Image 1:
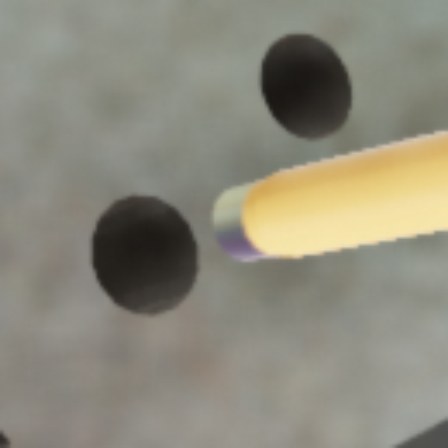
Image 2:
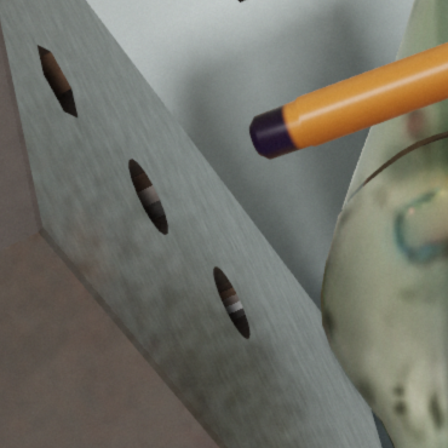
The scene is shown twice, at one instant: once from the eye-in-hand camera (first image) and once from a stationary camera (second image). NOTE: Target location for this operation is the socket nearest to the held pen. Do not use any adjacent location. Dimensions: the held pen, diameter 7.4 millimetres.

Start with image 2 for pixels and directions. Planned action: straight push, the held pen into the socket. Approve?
Not yet. Tilt the held pen's tail end 5° toward the top of the picture and 3° away from the viewer, pivoting on its leading end. Then push it straight in.

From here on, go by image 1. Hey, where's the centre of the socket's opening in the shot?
[145, 254]

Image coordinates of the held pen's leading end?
[233, 225]

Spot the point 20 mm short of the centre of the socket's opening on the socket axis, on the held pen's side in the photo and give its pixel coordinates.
[254, 216]

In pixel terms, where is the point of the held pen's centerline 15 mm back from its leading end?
[342, 202]

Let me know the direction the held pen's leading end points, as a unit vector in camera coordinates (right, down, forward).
[-0.63, 0.18, 0.76]

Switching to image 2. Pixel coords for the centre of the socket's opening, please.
[148, 196]

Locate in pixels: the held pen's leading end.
[255, 140]

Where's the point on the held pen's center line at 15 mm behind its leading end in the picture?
[353, 104]

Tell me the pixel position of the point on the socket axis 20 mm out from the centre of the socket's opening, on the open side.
[272, 137]

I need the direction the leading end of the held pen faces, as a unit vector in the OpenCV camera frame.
[-0.90, 0.32, 0.28]

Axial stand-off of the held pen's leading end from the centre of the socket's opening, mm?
18 mm

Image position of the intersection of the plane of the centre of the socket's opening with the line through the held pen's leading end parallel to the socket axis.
[145, 192]

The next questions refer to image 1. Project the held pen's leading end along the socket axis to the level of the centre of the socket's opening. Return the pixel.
[139, 258]

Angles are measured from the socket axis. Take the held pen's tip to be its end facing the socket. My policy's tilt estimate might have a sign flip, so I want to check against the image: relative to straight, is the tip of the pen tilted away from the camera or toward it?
The tip is tilted toward the camera.

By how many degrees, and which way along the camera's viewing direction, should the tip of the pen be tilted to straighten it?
4° away from the camera
